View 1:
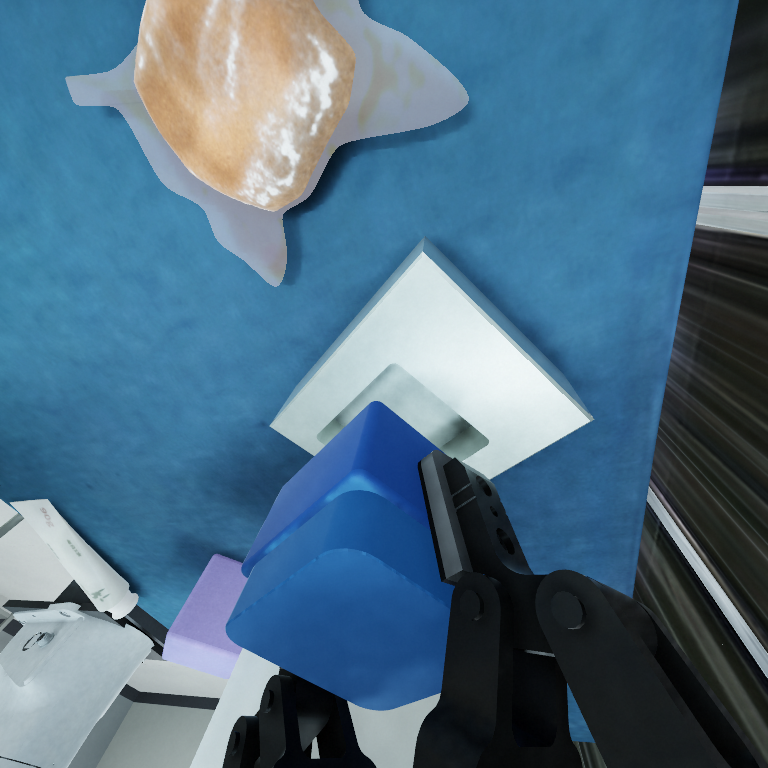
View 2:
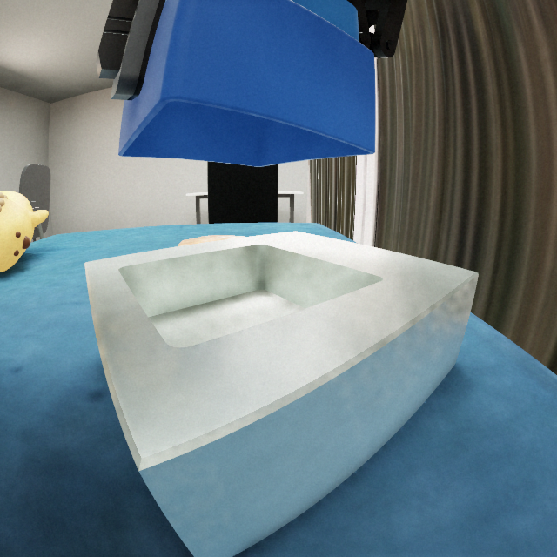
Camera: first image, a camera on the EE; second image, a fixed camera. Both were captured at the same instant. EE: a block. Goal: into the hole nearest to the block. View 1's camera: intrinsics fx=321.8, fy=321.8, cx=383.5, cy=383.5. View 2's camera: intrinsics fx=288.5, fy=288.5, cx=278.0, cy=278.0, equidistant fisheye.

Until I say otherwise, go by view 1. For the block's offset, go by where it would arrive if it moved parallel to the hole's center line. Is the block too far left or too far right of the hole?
left
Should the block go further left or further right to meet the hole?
right
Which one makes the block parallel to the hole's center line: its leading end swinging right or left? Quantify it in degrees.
1° right
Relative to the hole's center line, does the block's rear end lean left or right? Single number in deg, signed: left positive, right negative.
-1
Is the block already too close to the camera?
Yes
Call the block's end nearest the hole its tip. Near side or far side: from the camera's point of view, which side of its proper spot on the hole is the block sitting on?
Near side
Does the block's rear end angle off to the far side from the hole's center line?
No
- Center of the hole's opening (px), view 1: (399, 439)
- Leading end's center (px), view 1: (384, 492)
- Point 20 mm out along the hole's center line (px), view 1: (395, 467)
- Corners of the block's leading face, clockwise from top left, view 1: (278, 489), (375, 396), (498, 496), (390, 563)
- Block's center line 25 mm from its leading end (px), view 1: (376, 547)
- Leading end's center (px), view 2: (233, 146)
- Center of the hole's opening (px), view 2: (237, 272)
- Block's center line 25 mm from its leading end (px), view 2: (238, 77)
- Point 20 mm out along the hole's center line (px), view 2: (236, 209)
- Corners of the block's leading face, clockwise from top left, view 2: (164, 96), (379, 154), (259, 167), (117, 156)
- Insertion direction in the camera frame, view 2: [-0.01, 0.95, 0.31]
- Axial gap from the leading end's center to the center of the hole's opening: 39.9 mm
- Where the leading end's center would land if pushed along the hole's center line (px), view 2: (234, 267)
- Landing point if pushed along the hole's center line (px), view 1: (393, 430)
